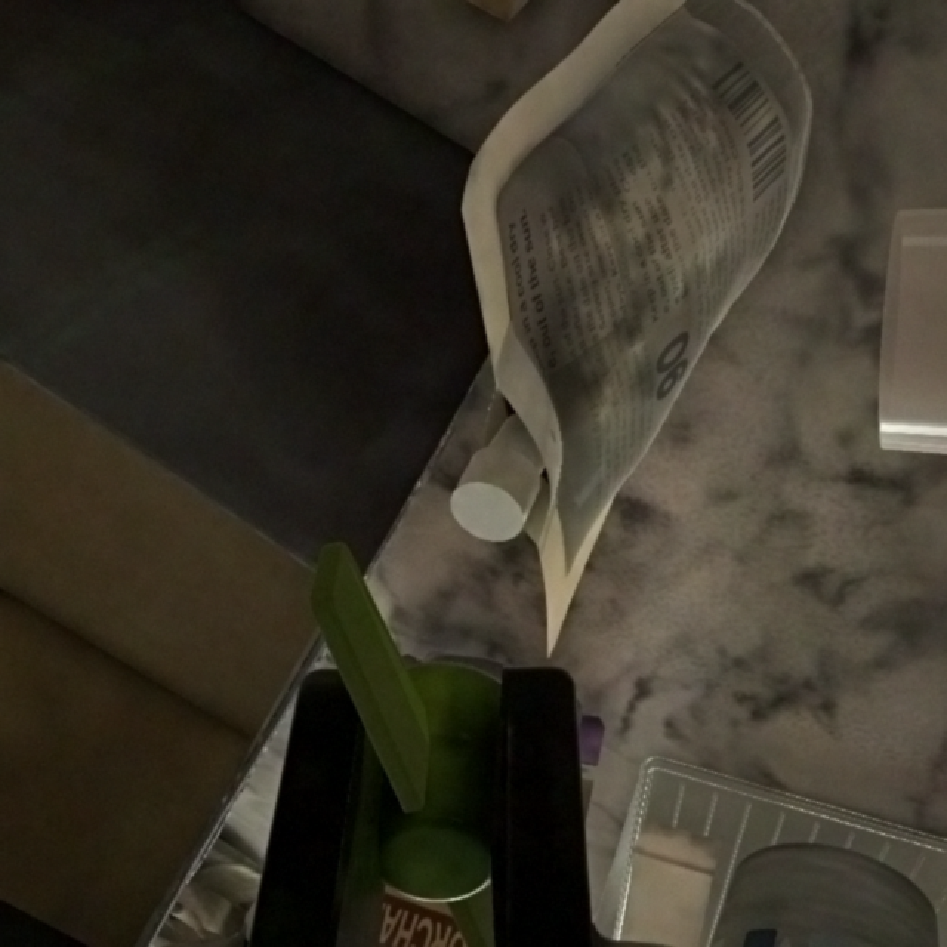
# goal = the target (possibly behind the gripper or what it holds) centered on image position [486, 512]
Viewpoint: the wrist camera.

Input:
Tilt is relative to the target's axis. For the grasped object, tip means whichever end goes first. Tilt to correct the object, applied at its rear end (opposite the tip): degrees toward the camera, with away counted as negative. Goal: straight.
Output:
-13.6°

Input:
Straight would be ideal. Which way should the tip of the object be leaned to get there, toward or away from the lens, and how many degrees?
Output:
Toward the lens, 13.6°

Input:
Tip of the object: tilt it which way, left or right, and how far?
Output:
14.2° to the right

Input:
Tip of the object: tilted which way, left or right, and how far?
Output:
14.2° to the left

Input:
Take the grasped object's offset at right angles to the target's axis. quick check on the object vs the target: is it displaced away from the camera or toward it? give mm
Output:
away from the camera, 3.2 mm

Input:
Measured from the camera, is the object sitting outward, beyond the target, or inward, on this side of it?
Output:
Outward

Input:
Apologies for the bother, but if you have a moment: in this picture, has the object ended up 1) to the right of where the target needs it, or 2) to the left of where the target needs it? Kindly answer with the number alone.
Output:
1

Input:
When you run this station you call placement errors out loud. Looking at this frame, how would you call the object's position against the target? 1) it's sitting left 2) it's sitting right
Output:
2

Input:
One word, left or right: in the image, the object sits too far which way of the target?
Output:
right
